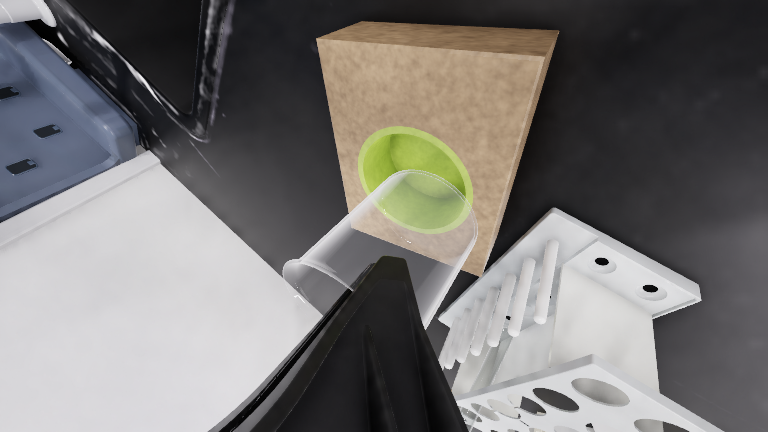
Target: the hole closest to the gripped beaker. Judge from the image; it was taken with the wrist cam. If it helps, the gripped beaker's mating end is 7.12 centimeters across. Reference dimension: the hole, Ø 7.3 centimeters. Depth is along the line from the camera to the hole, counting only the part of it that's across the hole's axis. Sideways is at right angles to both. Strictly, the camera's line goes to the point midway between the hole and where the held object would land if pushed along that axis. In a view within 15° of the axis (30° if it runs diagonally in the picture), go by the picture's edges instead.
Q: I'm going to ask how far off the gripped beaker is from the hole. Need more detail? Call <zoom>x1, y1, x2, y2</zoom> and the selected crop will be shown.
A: <zoom>290, 60, 570, 340</zoom>
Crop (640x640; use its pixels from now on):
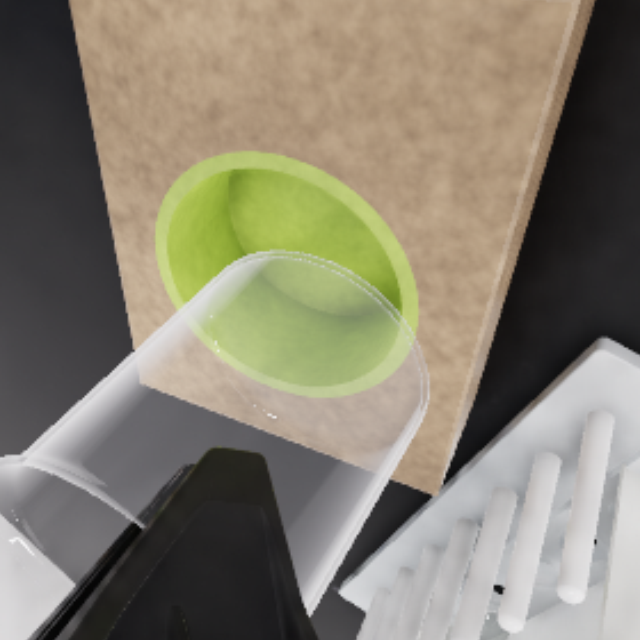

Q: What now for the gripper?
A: Swing the gripped beaker's rear end 4.1° right, pivoting on its leading end. Move the gripped beaker 19.7 mm left and 9.4 mm to the near side. Then slide it straight in.

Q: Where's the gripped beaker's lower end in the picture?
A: (312, 354)

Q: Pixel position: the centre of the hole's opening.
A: (275, 288)

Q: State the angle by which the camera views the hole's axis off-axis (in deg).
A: 44.1

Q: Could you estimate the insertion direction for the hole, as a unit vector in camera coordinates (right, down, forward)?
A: [0.49, -0.61, 0.62]

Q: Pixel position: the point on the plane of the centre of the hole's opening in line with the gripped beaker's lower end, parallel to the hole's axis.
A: (317, 346)

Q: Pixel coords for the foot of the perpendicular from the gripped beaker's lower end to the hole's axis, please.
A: (269, 296)
